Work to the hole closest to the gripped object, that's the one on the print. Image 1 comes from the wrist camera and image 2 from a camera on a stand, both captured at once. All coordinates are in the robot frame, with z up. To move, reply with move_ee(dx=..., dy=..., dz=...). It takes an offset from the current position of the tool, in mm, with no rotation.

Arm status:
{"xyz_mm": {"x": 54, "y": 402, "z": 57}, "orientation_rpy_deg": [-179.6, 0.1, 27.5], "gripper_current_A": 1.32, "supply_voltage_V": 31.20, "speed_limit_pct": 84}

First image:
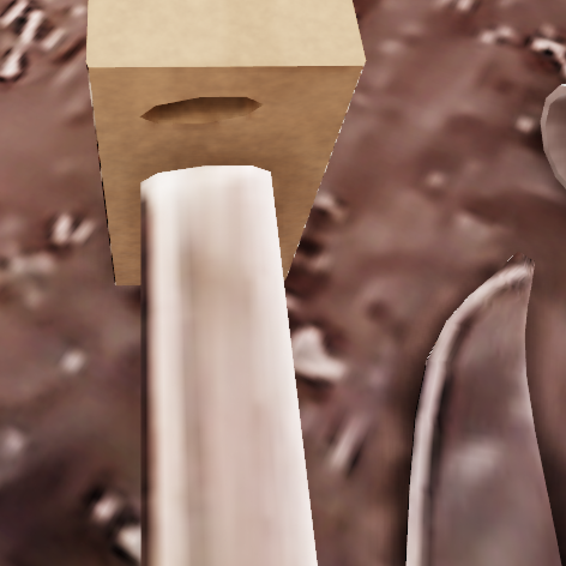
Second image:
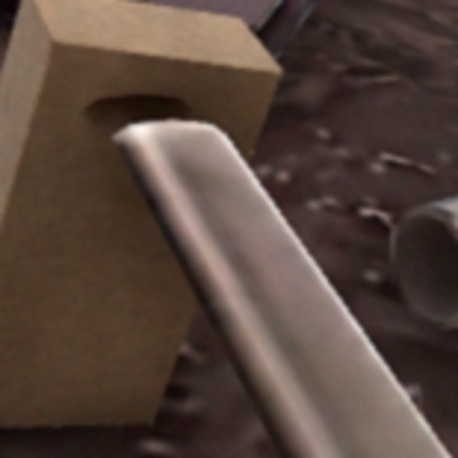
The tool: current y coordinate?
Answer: 402

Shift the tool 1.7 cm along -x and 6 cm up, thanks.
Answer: move_ee(dx=-17, dy=0, dz=60)
